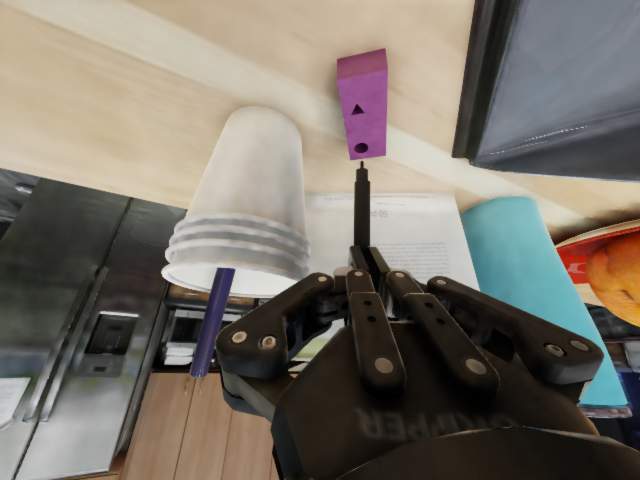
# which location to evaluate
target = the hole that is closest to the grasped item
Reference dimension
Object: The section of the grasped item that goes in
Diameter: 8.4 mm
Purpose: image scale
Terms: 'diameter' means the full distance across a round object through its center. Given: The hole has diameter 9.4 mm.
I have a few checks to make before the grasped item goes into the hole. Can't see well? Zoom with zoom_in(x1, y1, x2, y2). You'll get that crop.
zoom_in(300, 130, 400, 230)
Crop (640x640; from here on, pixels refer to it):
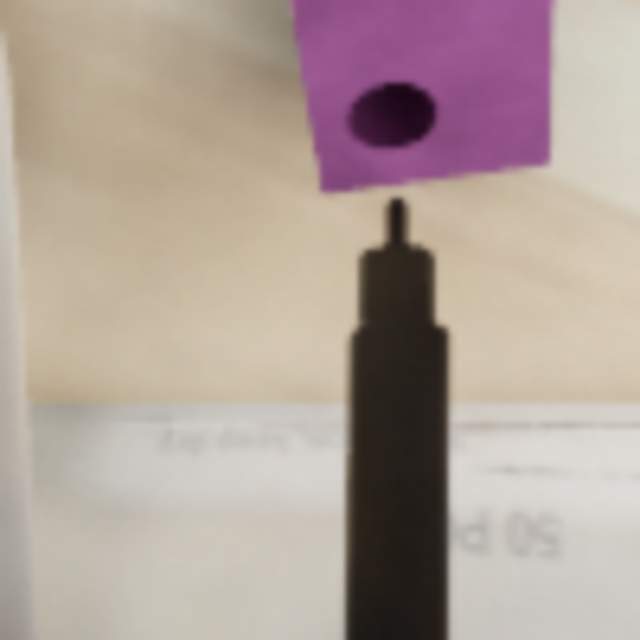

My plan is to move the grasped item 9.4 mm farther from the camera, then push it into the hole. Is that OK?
No. That move goes the wrong way. Tilt the grasped item's rear end 3 degrees right and 17 degrees closer to the camera, pivoting on its leading end. Shift the grasped item 9.4 mm closer to the camera. Then push it straight in.
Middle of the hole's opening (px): (392, 117)
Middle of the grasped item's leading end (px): (397, 199)
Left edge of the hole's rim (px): (347, 122)
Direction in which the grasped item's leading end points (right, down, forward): [0.03, -0.99, 0.11]
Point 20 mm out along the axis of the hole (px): (399, 267)
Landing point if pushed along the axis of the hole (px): (396, 179)
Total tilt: 17 degrees
